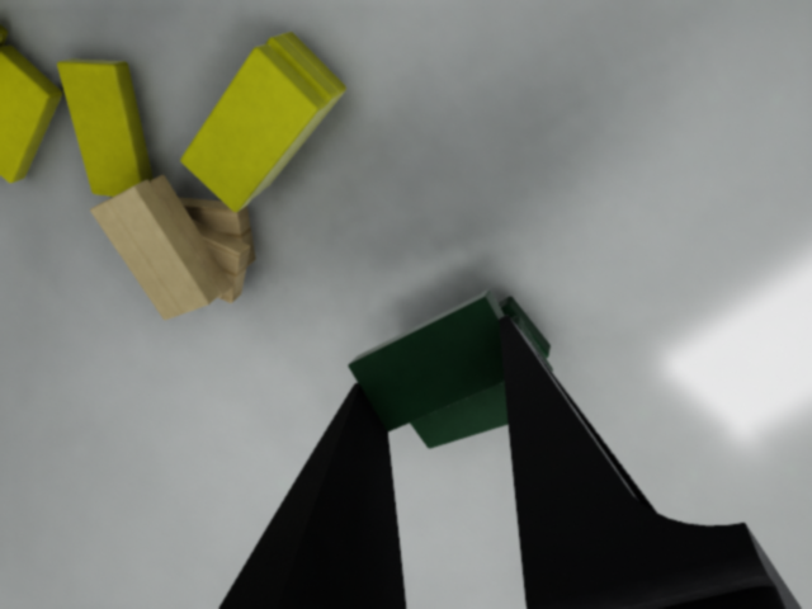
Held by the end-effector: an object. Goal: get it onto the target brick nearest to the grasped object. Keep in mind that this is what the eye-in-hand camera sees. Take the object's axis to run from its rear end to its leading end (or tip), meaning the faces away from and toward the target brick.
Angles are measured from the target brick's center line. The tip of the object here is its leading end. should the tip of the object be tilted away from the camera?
no
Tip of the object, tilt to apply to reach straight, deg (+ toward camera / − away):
12°
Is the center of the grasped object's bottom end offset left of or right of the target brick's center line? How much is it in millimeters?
11.7 mm left
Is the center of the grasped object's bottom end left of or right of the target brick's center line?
left
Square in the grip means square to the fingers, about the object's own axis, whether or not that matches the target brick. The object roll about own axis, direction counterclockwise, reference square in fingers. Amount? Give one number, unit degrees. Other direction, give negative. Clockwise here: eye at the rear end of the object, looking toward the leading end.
1
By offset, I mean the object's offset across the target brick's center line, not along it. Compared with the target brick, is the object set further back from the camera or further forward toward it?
Further forward
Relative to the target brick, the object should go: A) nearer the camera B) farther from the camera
B
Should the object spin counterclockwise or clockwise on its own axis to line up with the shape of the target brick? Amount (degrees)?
1° clockwise
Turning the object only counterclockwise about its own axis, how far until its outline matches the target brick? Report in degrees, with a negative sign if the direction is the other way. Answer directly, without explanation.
-1
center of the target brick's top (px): (468, 405)
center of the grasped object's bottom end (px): (440, 358)
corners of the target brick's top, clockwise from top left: (389, 397), (515, 350), (554, 412), (427, 451)
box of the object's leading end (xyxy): [356, 288, 531, 421]
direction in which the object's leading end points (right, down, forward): [0.29, -0.29, 0.91]
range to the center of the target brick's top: 18.1 cm
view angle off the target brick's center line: 40°
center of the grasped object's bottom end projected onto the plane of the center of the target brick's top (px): (446, 345)
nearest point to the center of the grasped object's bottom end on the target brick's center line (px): (463, 419)
